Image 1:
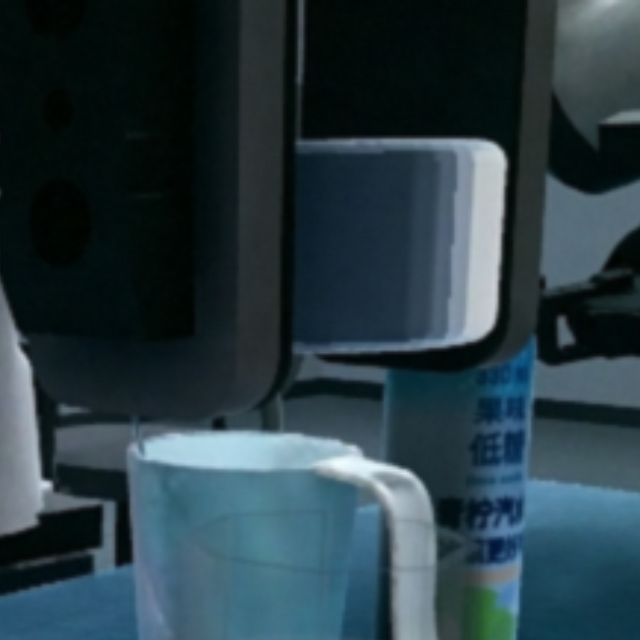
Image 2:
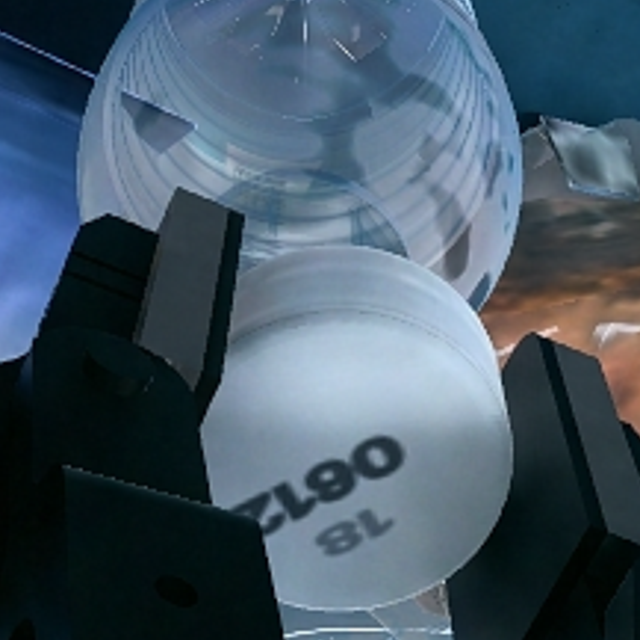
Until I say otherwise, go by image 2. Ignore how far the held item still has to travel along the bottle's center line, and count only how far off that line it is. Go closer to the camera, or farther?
Farther.
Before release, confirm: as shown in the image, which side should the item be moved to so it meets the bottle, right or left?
Left
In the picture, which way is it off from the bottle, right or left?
right
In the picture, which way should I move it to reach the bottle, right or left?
left
